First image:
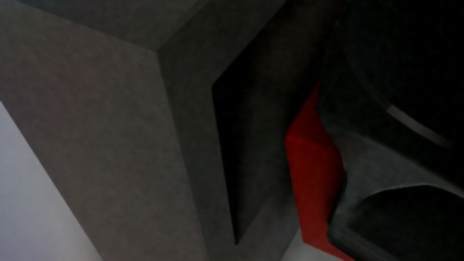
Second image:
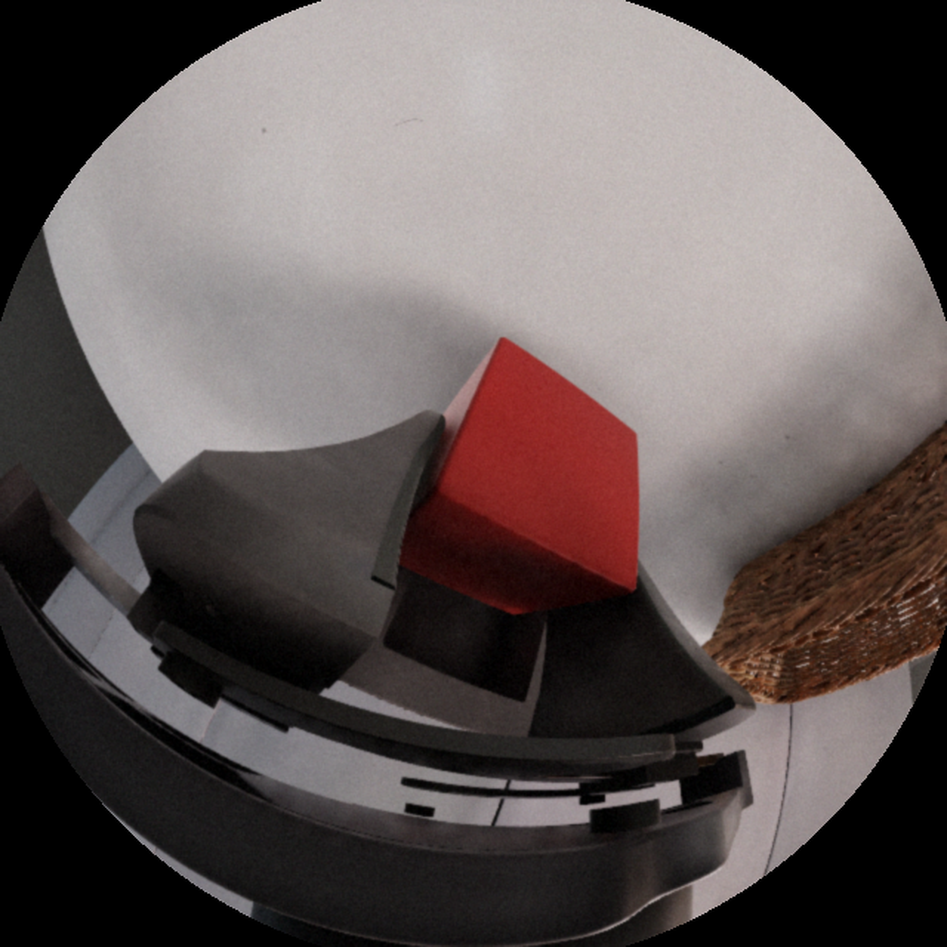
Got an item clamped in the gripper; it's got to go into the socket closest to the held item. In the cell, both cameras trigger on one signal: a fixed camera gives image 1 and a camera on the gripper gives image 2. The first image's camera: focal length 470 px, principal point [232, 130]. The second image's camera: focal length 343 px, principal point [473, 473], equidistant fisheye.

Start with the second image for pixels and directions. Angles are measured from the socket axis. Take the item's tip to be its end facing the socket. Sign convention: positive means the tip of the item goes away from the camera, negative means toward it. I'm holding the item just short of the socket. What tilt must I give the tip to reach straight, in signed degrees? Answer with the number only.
-4
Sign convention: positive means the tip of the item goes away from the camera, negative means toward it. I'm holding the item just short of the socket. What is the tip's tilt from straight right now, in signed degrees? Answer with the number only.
4
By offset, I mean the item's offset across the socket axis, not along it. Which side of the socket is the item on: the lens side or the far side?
the far side
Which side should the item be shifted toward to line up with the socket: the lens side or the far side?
the lens side
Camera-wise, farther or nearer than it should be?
Farther
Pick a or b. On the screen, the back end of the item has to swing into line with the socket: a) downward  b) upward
b
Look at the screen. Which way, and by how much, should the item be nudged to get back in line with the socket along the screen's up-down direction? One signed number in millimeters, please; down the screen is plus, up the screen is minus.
+27.1 mm
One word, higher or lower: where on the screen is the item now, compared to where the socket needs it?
higher
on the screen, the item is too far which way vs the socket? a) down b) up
b
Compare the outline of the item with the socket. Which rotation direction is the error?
Counterclockwise
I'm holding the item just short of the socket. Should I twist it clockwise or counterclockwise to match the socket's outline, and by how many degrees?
Clockwise, 4 degrees.
